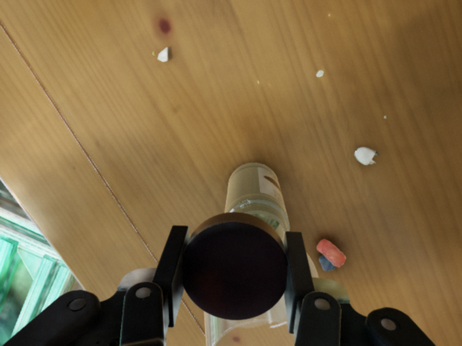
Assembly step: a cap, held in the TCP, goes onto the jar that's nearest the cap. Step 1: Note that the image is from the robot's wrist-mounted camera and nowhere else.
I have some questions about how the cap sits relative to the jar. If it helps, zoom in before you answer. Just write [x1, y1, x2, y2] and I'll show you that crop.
[100, 76, 370, 346]
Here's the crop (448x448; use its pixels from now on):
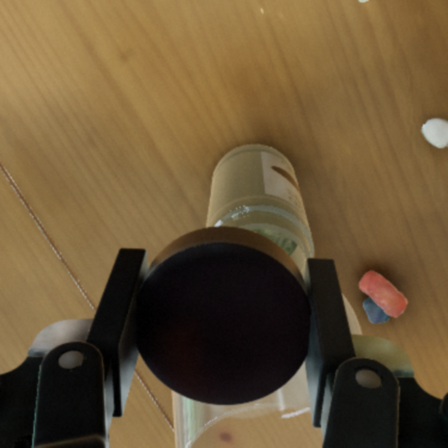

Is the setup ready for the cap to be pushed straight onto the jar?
No. Tilt the cap's back end 6° farther from the camera, pivoting on its leading end. Shift the cap 11 mm right and 18 mm farther from the camera. Then slide it straight on.

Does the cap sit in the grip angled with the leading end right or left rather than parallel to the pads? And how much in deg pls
Right, 1°
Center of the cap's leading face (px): (223, 304)
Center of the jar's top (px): (258, 272)
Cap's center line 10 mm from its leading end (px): (222, 324)
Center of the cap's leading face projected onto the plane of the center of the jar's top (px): (228, 227)
